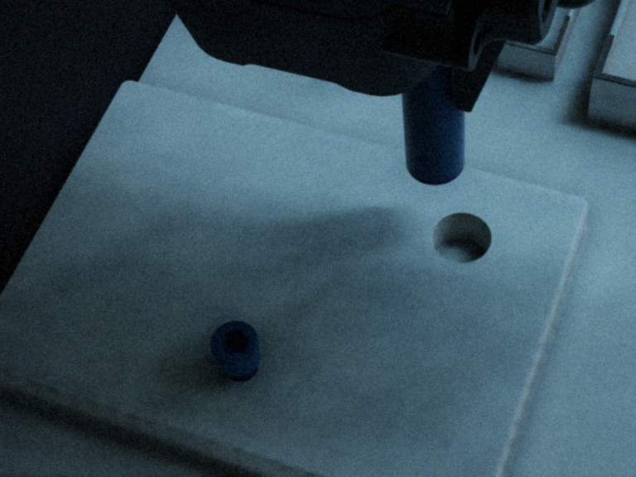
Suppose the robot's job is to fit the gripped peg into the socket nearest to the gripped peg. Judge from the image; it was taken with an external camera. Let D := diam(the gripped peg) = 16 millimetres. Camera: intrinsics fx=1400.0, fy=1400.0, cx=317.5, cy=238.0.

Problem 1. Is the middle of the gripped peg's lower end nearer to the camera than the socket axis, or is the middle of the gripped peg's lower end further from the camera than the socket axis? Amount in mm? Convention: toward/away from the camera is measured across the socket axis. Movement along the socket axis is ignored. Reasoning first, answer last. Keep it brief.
Bottom at (435, 162), socket at (461, 237)
Gap along the axis ≈ 25.8 mm
Pushed straight in, it lands at (436, 215)
Its miss has a component of 22.4 px further from the camera
Scale that way ≈ 2.92 px/mm
Offset = 22.4 / 2.92 = 7.7 mm
Final answer: further, 7.7 mm
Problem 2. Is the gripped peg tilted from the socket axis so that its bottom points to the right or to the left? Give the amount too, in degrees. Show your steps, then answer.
Bottom at (435, 162)
30 mm back along its center line: (433, 92)
If it were straight, that would be at (434, 92)
The difference has a component of 1.3 px to the left
At about 3.94 px/mm, that's 1.3 / 3.94 = 0.3 mm
Its top leans asin(0.3 / 30) = 1° that way, so its bottom points to the right
Final answer: right, 1°
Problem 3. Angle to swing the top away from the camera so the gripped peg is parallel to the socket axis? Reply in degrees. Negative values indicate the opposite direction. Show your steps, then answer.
If it were straight, the gripped peg would be seen about 36° from end-on
It's seen about 37° from end-on
Its top leans 37 - 36 = 1° further from the camera, so its bottom points nearer to the camera
Final answer: -1
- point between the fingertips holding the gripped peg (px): (438, 89)
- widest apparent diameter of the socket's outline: 59 px
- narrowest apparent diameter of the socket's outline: 49 px
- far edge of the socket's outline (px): (461, 212)
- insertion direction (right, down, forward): [0.08, 0.54, 0.84]
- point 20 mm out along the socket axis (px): (461, 197)
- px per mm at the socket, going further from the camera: 2.9
